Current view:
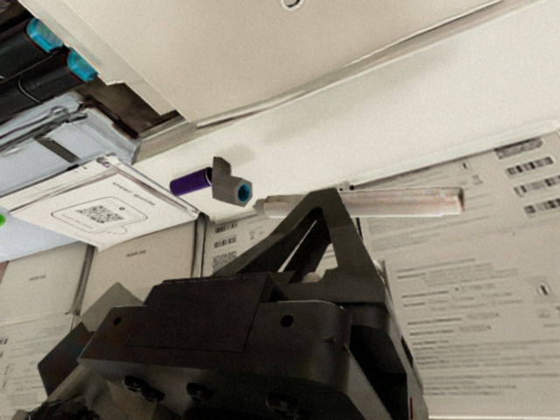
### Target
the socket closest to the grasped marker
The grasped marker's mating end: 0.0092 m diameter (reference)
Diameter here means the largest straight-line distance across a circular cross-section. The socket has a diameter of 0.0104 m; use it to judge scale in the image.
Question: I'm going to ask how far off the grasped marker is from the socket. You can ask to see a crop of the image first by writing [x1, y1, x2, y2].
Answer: [200, 150, 310, 260]
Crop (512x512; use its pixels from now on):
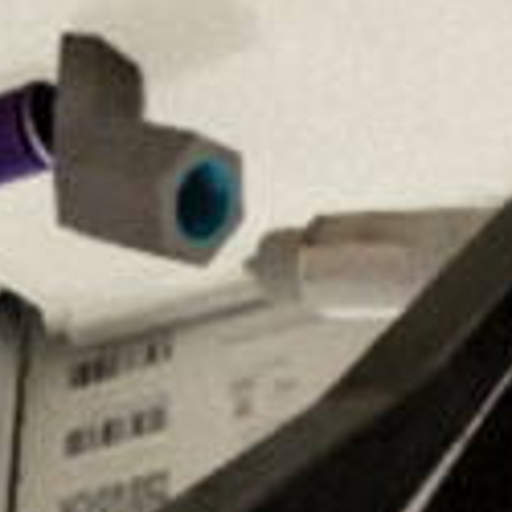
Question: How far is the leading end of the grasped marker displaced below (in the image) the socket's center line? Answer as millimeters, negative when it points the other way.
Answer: +6.9
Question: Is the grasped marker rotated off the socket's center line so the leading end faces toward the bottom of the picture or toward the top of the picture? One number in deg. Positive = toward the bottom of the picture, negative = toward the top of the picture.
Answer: +12
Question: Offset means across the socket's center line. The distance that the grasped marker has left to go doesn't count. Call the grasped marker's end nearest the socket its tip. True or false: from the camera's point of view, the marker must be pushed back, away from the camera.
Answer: True
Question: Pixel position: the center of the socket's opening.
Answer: (203, 201)
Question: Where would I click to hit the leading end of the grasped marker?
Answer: (244, 266)
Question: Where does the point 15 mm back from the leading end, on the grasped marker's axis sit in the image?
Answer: (342, 263)
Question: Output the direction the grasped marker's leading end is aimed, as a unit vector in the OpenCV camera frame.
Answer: [-0.82, 0.02, 0.57]
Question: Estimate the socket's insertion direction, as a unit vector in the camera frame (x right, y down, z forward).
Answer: [-0.81, -0.20, 0.55]
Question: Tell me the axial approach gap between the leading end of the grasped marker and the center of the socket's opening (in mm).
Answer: 10.9 mm
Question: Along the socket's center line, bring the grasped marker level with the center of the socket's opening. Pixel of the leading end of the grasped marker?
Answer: (179, 250)
